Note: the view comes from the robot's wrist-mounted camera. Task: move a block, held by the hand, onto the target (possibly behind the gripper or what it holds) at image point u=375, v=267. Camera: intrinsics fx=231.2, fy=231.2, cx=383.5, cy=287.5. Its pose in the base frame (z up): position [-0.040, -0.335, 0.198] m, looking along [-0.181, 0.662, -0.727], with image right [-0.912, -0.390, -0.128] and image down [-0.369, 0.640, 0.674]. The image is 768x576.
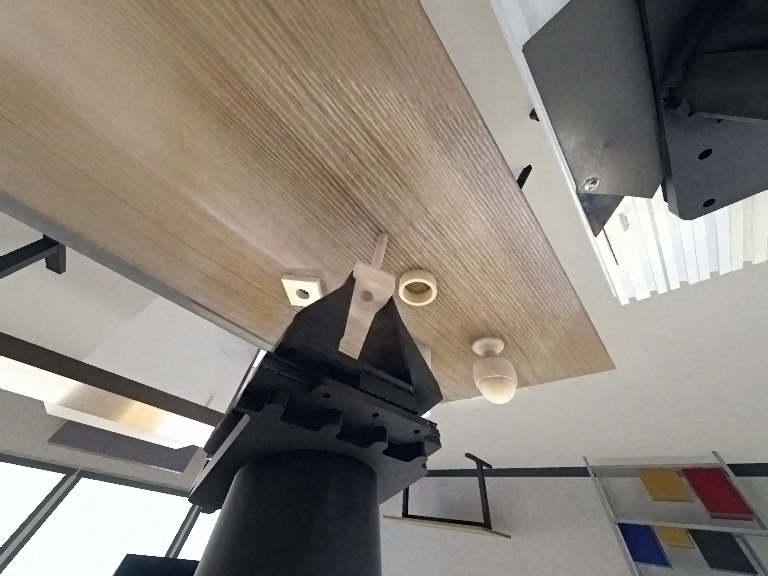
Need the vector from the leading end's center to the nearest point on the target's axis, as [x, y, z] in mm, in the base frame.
[-2.0, 2.5, 0.0]
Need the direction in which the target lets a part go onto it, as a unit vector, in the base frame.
[0.00, 0.00, -1.00]
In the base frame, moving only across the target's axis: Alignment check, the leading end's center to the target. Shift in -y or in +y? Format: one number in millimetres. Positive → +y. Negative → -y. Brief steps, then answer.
Move right ≈ 1.6 mm, along [-0.98, -0.18, 0.00]
Move away from the camera ≈ 2.8 mm, along [-0.18, 0.98, 0.00]
y: 1.6 × -0.18 + 2.8 × 0.98 = 2.5 mm
Answer: +2.5
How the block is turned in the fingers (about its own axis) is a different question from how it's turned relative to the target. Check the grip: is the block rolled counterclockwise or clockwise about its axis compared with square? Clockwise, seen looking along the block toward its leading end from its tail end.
Counterclockwise
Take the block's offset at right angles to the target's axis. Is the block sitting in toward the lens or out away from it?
in
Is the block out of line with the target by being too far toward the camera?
Yes
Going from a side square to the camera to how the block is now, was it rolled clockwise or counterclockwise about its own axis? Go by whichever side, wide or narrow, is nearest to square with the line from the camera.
Clockwise
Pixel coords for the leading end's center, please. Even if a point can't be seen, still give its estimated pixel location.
[369, 282]
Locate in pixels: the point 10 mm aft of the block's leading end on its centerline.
[367, 291]
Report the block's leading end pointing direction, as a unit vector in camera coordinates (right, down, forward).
[0.08, -0.64, 0.76]
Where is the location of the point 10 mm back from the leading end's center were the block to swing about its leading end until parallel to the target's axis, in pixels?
[367, 291]
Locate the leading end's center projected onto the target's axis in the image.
[371, 285]
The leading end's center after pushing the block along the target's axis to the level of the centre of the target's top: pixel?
[374, 264]
